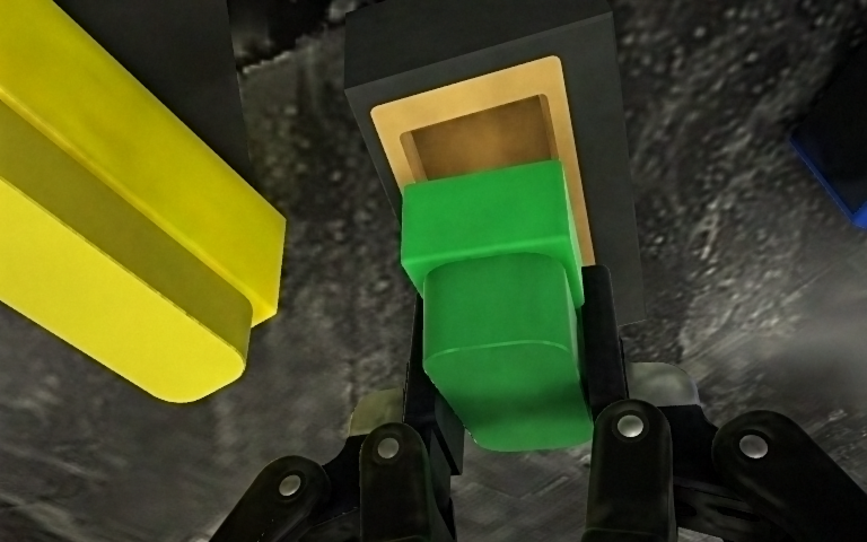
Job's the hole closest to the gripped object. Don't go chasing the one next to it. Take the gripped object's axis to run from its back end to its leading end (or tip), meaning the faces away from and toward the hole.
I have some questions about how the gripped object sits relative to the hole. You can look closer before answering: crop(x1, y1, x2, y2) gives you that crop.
crop(190, 50, 670, 530)
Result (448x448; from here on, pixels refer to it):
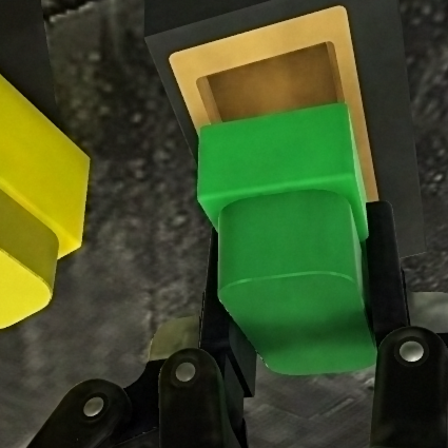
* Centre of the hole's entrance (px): (291, 164)
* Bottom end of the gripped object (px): (298, 192)
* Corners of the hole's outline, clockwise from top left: (194, 78), (333, 39), (370, 232), (260, 259)
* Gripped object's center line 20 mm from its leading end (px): (303, 266)
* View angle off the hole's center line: 40°
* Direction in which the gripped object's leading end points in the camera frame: [0.00, -0.86, 0.52]
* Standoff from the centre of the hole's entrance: 11 mm
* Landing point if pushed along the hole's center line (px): (292, 163)
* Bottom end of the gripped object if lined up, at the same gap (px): (298, 193)
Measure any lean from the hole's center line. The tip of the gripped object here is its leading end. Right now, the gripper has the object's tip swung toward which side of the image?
Right
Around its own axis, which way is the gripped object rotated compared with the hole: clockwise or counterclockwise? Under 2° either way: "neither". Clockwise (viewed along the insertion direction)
neither
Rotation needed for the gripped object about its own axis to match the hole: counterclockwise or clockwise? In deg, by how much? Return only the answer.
1° clockwise
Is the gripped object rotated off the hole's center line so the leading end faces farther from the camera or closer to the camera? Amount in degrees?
15° closer
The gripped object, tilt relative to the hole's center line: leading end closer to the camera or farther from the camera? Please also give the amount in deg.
15° closer
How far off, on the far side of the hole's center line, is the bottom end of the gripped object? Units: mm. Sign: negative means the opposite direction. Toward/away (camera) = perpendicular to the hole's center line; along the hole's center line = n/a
0
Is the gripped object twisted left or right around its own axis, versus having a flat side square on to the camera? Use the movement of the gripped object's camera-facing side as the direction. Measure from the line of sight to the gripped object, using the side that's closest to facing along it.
Left
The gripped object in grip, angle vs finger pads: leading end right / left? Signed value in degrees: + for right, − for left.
0
